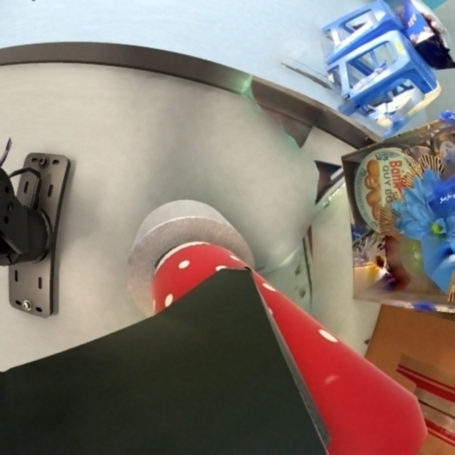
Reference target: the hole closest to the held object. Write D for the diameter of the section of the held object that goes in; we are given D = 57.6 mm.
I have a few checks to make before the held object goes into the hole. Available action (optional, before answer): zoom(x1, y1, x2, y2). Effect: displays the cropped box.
zoom(110, 180, 270, 340)
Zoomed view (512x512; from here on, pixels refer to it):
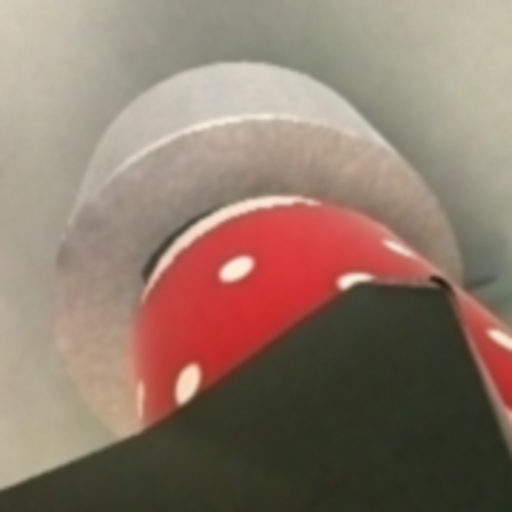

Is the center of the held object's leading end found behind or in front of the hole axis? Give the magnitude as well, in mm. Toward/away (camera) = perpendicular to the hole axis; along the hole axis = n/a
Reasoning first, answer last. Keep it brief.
Leading end at (270, 321), hole at (263, 323)
Gap along the axis ≈ 14.0 mm
Pushed straight in, it lands at (261, 288)
Its miss has a component of 34.1 px toward the viewer
Scale that way ≈ 3.98 px/mm
Offset = 34.1 / 3.98 = 8.6 mm
=> in front, 8.6 mm

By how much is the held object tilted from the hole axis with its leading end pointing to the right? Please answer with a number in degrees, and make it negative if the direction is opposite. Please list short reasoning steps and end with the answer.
Leading end at (270, 321)
10 mm back along its center line: (283, 345)
If it were straight, that would be at (277, 348)
The difference has a component of 7.0 px to the right
At about 5.38 px/mm, that's 7.0 / 5.38 = 1.3 mm
Its rear end leans asin(1.3 / 10) = 7° that way, so its leading end points to the left
=> -7
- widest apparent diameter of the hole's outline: 263 px
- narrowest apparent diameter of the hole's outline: 225 px
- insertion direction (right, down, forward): [-0.26, -0.29, 0.92]
